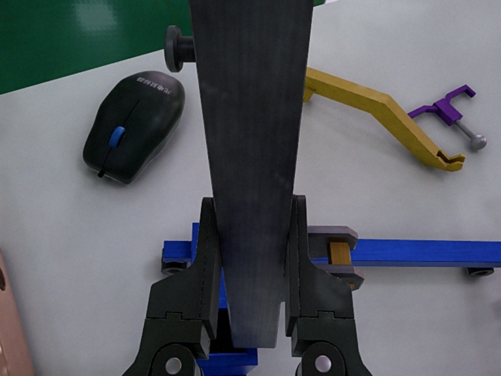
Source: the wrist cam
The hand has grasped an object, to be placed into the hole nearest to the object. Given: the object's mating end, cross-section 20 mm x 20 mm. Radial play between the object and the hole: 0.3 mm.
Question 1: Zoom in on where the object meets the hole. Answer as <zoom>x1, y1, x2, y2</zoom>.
<zoom>180, 220, 330, 370</zoom>
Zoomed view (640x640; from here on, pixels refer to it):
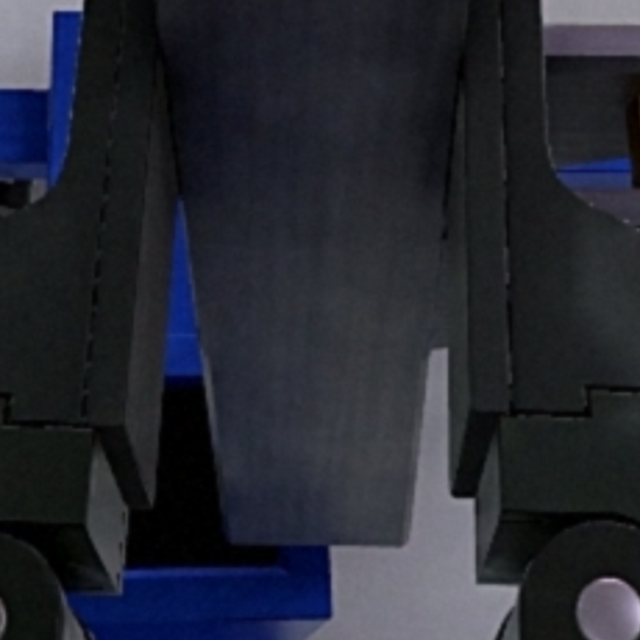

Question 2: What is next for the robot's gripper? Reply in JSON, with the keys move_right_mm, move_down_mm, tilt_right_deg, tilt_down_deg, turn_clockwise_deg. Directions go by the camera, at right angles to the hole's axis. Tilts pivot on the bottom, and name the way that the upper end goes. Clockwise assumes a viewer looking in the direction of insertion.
{"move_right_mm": -13.5, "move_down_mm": 0.2, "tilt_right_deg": 9, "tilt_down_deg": 9, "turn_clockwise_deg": -4}
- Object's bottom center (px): [318, 456]
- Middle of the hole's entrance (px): [189, 473]
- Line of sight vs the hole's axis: 12.1°
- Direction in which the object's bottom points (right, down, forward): [0.01, 0.62, 0.79]
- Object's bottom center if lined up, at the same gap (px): [197, 455]
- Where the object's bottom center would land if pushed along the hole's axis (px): [305, 474]
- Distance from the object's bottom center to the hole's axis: 13.5 mm
